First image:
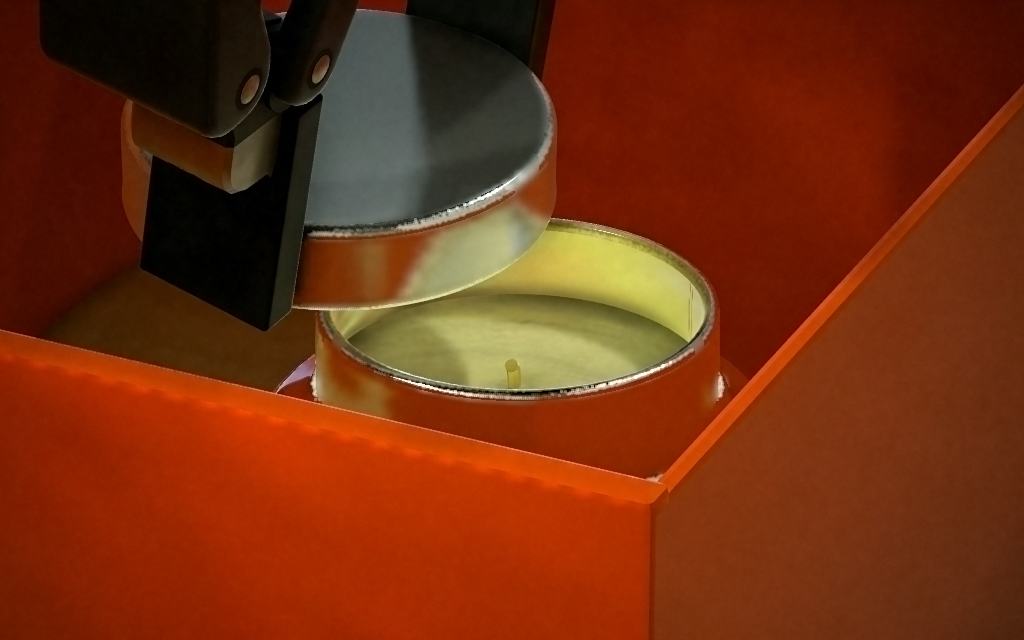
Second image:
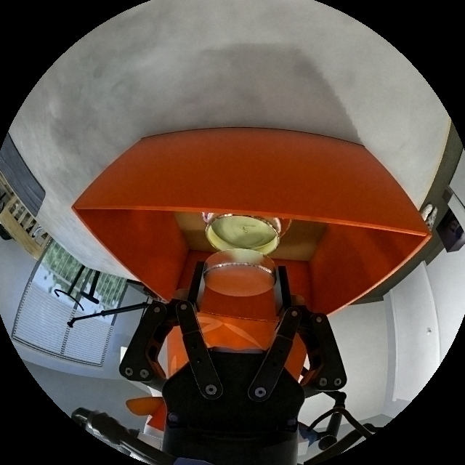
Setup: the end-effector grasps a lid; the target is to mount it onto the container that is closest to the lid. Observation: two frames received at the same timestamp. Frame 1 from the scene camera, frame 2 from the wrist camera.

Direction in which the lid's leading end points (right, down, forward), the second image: [0.05, -0.73, 0.68]
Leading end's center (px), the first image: (339, 191)
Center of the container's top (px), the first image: (517, 300)
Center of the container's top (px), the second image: (241, 240)
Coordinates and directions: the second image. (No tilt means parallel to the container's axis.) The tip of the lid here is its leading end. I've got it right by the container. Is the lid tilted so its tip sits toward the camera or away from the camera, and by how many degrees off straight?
Tip away from the camera, 4.8°
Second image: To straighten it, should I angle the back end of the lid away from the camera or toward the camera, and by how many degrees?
Away from the camera, 4.8 degrees
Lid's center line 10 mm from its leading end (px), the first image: (339, 133)
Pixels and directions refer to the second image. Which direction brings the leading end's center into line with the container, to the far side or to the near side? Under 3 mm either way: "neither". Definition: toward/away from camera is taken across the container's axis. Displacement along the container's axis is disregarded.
Near side
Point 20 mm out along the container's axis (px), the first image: (518, 174)
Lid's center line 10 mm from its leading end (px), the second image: (239, 279)
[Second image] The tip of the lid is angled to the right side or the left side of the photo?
It is angled to the left side.
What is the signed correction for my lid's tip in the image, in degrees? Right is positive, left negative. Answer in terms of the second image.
6.0°
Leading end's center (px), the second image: (239, 270)
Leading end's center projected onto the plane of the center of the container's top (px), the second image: (241, 259)
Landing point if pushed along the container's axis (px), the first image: (340, 257)
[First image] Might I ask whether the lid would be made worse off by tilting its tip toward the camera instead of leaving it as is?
No
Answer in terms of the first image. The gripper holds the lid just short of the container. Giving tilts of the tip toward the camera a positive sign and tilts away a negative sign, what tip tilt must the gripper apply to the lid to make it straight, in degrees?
+7.6°
